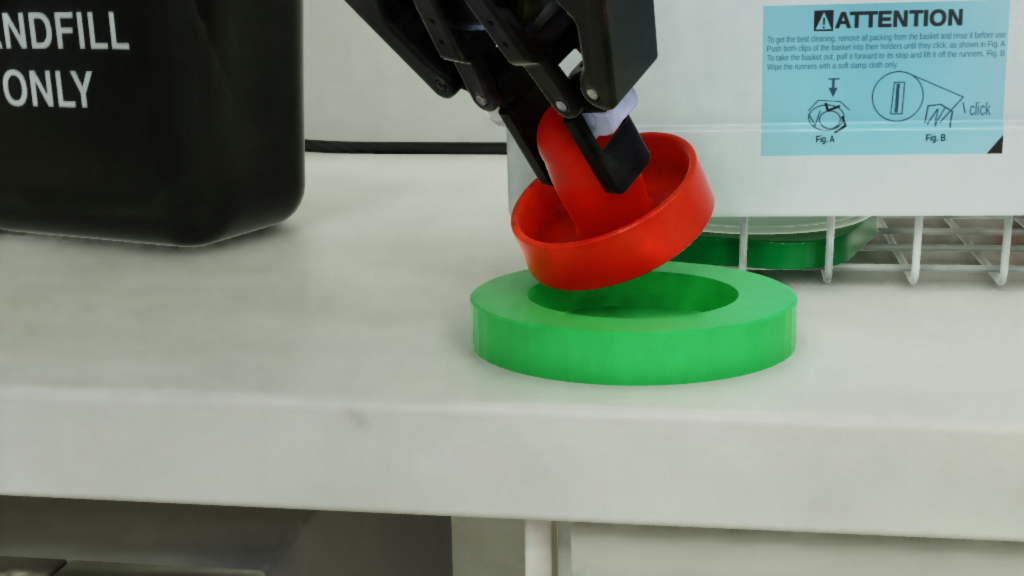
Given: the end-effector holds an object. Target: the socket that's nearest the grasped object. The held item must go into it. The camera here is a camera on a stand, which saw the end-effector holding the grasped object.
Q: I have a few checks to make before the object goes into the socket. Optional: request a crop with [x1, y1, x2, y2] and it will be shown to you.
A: [450, 60, 820, 430]
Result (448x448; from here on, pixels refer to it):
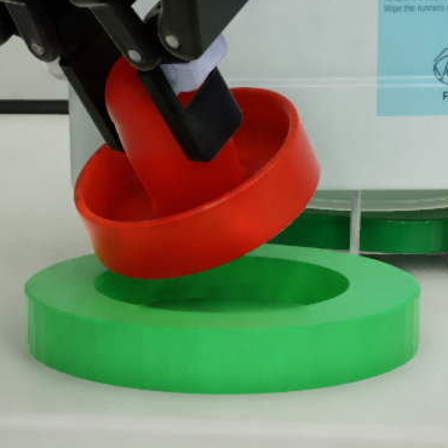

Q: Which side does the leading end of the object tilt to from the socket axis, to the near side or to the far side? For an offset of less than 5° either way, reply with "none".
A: Far side

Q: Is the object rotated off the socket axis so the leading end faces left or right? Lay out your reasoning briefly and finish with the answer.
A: Leading end at [206, 207]
20 mm back along its center line: [183, 155]
If it were straight, that would be at [206, 143]
The difference has a component of 22.5 px left
At about 3.27 px/mm, that's 22.5 / 3.27 = 6.9 mm
Its rear end leans asin(6.9 / 20) = 20° that way, so its leading end points right
Answer: Right

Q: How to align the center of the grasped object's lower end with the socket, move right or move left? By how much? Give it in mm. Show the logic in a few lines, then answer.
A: Leading end at [206, 207], socket at [220, 281]
Gap along the axis ≈ 19.9 mm
Pushed straight in, it lands at [206, 270]
Its miss has a component of 14.0 px left
Scale that way ≈ 3.25 px/mm
Offset = 14.0 / 3.25 = 4.3 mm
Answer: 4.3 mm right

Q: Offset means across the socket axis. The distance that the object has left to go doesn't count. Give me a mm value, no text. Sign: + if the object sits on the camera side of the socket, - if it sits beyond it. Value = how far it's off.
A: -16.2

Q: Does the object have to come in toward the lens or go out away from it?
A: in
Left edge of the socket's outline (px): [93, 281]
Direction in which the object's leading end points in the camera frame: [0.38, 0.78, 0.49]
